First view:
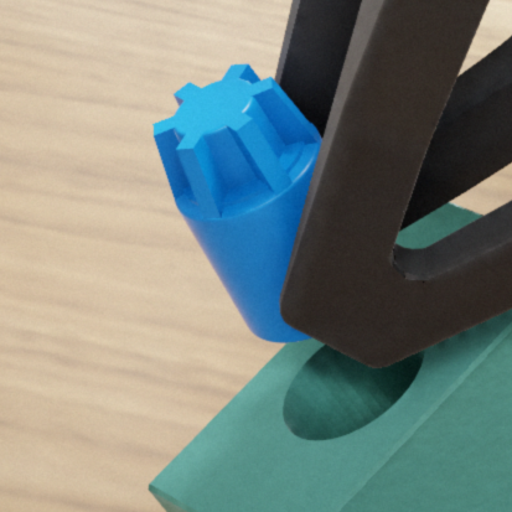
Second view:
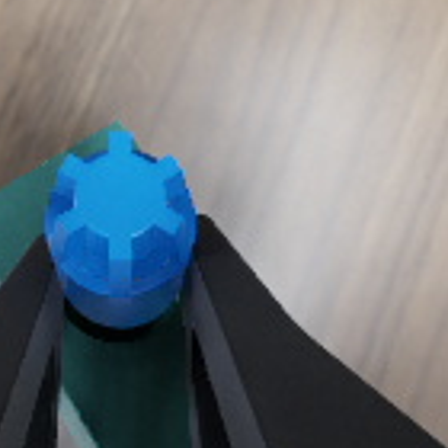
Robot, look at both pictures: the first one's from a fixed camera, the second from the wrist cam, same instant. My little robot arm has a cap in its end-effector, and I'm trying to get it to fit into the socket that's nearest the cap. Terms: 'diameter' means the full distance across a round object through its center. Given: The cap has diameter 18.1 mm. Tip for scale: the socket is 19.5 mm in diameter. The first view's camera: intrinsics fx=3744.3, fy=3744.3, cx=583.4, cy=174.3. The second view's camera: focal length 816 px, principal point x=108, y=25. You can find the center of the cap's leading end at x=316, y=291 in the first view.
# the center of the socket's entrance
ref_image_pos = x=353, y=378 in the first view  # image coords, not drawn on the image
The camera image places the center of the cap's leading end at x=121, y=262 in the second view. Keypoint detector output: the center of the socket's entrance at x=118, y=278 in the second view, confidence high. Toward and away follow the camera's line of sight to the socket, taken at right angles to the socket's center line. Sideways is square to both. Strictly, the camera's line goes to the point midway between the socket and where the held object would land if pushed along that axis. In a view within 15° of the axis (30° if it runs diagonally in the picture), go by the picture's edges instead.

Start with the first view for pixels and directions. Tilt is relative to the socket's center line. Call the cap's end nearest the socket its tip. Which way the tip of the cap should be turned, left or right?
It should be turned to the right.

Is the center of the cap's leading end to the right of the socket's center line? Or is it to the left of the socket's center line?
Right

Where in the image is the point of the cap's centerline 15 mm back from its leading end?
x=262, y=196

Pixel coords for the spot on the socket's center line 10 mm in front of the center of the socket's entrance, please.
x=310, y=321

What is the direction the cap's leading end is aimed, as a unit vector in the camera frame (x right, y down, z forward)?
[0.37, 0.75, 0.55]

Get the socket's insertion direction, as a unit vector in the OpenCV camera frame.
[0.47, 0.69, 0.54]

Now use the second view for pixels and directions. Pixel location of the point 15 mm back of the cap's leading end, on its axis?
x=120, y=230

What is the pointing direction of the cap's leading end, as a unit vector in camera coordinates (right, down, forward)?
[0.02, 0.52, 0.86]

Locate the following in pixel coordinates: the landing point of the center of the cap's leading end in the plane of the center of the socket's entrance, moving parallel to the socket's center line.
x=122, y=294

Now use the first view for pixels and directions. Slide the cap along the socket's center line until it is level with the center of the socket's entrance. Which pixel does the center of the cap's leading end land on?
x=371, y=365
